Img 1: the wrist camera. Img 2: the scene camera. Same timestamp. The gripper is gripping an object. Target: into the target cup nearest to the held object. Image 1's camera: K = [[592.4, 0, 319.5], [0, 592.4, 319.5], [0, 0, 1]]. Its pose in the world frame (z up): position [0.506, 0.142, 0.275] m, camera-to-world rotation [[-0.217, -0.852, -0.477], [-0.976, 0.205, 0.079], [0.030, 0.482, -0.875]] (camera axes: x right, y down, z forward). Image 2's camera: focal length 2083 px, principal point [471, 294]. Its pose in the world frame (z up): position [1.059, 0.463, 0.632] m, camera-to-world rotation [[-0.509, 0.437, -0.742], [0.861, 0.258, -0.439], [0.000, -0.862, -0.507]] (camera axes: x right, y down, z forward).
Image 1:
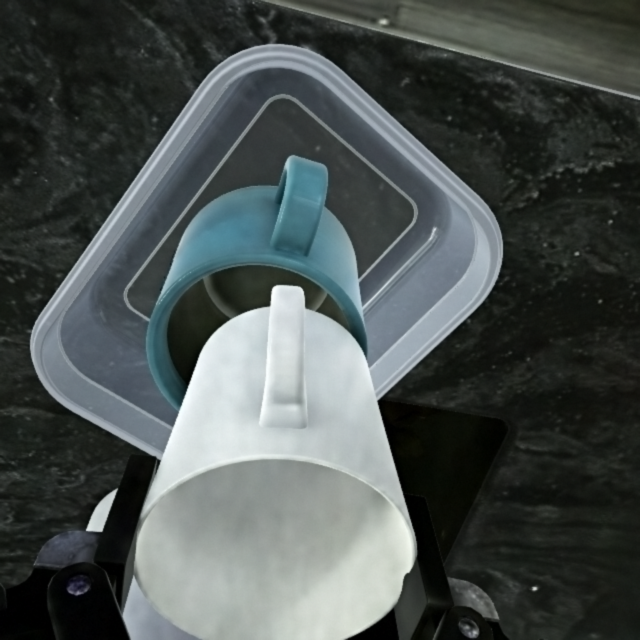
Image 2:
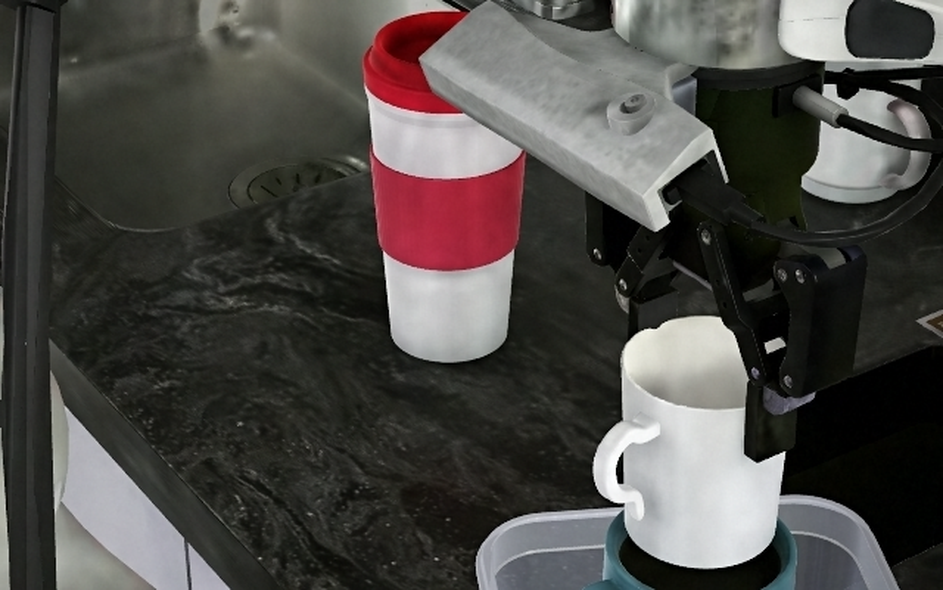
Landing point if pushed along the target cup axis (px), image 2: [699, 524]
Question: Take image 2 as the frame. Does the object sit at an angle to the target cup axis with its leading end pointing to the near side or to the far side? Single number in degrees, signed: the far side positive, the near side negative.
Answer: 1
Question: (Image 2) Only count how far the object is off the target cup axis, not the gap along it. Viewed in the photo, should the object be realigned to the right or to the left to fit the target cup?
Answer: Right
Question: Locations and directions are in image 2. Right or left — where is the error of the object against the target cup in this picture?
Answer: Left
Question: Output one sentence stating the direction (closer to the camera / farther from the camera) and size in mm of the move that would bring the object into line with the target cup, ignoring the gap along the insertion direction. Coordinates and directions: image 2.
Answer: Move it 13.9 mm closer to the camera.
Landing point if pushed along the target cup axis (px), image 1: [282, 380]
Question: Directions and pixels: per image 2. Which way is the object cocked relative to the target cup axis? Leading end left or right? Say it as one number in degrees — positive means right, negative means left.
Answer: 0
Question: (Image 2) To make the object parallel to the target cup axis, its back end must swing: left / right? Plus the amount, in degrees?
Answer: 0 degrees
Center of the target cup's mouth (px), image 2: [700, 544]
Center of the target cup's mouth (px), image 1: [257, 356]
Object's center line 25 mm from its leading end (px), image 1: [281, 423]
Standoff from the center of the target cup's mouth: 1.2 mm
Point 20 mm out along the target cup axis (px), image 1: [254, 388]
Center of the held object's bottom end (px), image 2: [699, 522]
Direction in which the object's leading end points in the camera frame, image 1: [-0.03, -0.47, 0.88]
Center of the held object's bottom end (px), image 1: [282, 382]
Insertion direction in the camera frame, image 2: [0.00, 0.86, 0.51]
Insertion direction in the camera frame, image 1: [-0.03, -0.48, 0.88]
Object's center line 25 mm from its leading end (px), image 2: [702, 475]
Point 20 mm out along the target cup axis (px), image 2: [703, 506]
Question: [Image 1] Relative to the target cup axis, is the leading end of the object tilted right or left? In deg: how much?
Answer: 0 degrees
